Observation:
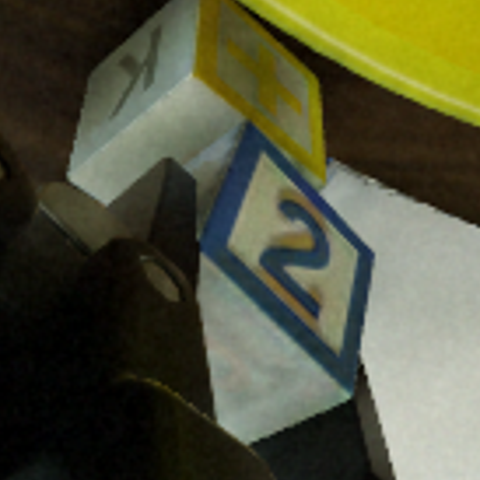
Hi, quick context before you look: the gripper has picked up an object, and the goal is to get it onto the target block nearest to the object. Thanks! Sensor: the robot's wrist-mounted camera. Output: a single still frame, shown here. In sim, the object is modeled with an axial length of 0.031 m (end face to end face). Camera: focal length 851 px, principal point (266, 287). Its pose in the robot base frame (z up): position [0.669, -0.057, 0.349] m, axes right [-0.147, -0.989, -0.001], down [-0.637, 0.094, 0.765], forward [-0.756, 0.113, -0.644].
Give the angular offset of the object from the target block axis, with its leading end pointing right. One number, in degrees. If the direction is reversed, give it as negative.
12
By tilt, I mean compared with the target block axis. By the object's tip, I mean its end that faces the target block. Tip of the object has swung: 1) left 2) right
2
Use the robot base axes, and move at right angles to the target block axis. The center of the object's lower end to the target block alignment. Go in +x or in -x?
+x
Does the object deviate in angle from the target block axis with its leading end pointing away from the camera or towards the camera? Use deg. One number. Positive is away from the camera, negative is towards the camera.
8
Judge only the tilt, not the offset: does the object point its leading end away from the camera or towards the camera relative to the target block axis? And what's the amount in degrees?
away, 8 degrees
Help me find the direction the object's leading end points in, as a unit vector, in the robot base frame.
[-0.19, -0.18, -0.97]
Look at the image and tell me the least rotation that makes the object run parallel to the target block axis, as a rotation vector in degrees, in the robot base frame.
[10, -11, 0]
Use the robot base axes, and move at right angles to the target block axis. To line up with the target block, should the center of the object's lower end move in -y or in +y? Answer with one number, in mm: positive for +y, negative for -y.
6.8
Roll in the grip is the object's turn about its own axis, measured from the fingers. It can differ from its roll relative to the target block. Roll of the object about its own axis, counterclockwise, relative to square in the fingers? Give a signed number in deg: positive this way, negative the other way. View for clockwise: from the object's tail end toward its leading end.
1
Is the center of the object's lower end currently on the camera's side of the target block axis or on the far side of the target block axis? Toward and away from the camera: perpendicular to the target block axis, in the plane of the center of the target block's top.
far side
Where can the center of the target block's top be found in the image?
(197, 184)
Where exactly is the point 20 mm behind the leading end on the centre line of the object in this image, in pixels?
(214, 318)
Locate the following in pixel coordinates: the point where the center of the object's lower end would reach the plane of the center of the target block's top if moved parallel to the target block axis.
(246, 206)
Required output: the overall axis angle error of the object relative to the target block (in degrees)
15 degrees
